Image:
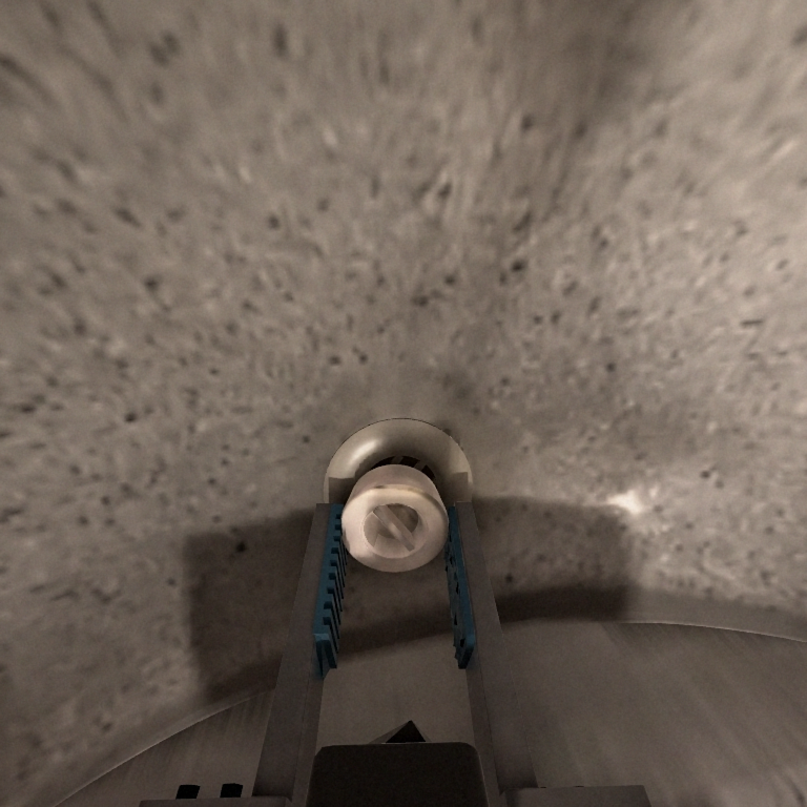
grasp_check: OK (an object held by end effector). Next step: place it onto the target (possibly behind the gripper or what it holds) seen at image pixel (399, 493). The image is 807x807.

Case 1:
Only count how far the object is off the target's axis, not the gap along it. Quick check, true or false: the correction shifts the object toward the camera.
False
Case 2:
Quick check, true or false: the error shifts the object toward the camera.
True
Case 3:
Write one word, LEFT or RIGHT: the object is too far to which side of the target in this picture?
LEFT
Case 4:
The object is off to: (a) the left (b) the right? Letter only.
a
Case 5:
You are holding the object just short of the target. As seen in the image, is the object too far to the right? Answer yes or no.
No
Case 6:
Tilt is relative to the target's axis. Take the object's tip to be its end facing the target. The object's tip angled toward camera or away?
toward
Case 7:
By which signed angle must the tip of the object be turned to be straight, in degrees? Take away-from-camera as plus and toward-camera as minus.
+9°
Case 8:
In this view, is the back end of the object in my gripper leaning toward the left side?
Yes
